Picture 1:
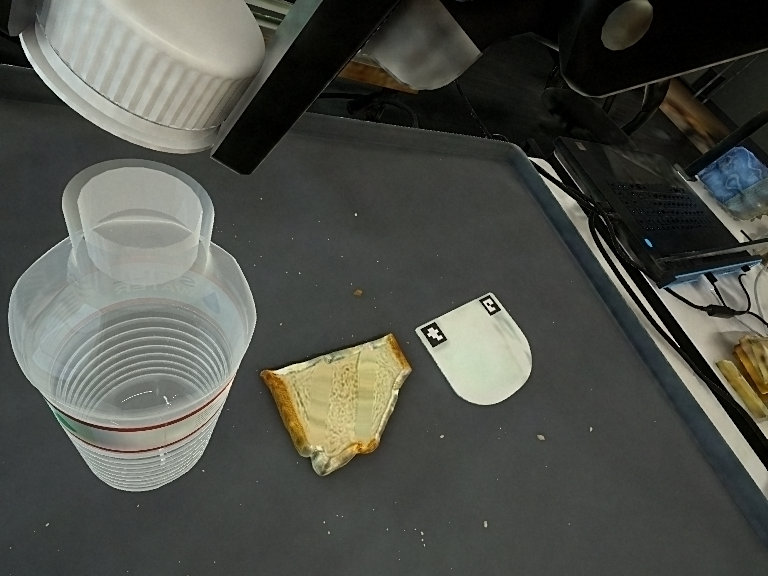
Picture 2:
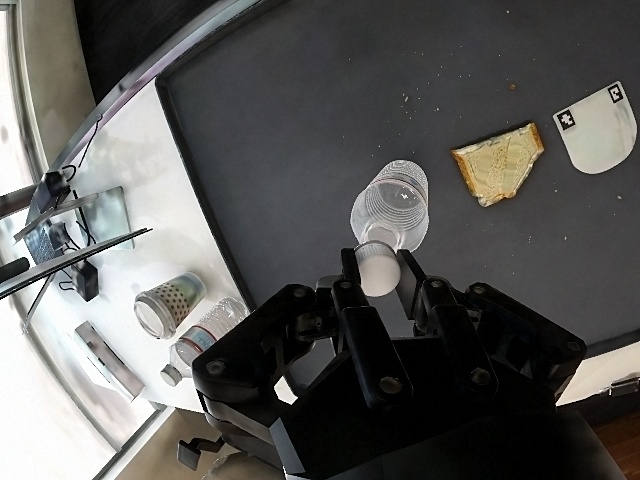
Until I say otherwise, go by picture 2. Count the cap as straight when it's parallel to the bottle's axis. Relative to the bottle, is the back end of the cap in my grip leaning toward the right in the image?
Yes

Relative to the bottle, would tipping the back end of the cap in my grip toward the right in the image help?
No

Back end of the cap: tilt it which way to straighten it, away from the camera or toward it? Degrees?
Away from the camera, 5°

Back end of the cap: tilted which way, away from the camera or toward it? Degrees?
Toward the camera, 5°
